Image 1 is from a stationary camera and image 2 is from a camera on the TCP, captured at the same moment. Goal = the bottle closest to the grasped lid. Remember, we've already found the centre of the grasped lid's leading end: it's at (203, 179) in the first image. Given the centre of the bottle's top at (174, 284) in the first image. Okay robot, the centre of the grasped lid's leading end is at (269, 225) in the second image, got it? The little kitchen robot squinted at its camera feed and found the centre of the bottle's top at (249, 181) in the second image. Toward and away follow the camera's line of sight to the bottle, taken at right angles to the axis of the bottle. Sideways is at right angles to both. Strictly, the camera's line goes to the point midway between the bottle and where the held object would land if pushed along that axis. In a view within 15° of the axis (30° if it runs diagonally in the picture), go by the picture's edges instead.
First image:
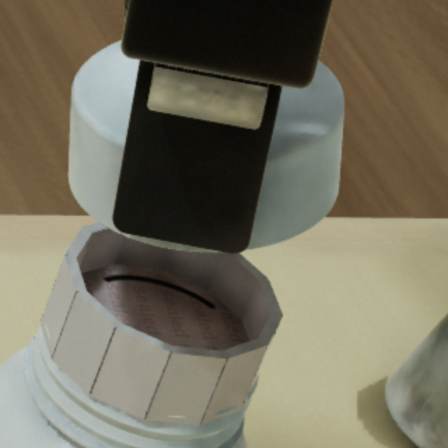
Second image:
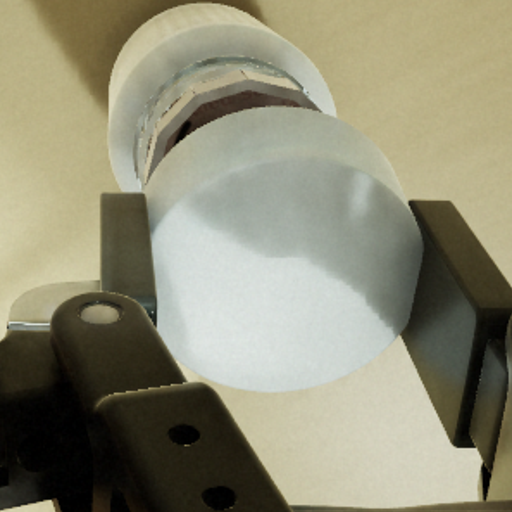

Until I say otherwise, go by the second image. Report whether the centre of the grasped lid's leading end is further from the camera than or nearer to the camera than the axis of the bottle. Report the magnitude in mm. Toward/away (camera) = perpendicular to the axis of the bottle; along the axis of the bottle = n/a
Further, 2 mm

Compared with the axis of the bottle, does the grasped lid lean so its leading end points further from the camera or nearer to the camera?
Nearer

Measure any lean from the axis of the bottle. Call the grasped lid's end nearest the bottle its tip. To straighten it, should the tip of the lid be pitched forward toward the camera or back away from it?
The tip should be pitched back away from the camera.

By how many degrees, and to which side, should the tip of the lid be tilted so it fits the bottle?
8° to the left

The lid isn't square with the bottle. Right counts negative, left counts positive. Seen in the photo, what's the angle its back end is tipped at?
8°

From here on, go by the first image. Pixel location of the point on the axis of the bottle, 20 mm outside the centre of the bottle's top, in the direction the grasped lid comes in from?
(211, 190)

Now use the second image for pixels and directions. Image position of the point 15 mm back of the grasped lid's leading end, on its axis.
(281, 277)

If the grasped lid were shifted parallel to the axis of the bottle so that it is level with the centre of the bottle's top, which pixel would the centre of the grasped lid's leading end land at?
(251, 192)

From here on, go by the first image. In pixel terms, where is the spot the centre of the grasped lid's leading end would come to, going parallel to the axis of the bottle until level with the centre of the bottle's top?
(163, 283)
